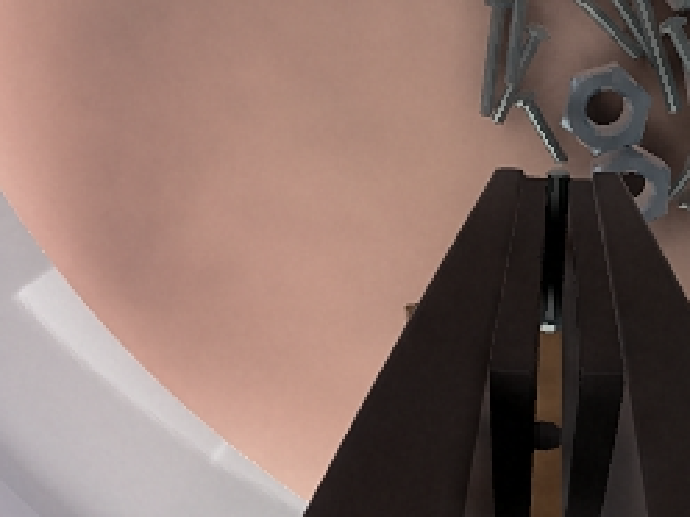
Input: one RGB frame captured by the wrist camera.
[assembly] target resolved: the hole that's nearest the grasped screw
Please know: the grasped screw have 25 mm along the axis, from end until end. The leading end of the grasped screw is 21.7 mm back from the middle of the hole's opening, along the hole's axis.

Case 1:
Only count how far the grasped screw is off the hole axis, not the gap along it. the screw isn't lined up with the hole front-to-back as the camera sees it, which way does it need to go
forward, toward the camera

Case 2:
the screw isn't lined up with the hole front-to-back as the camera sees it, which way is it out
back, away from the camera
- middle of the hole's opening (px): (542, 435)
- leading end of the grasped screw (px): (550, 327)
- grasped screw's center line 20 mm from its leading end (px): (556, 204)
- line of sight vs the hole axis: 43.3 degrees
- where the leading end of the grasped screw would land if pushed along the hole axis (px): (545, 427)
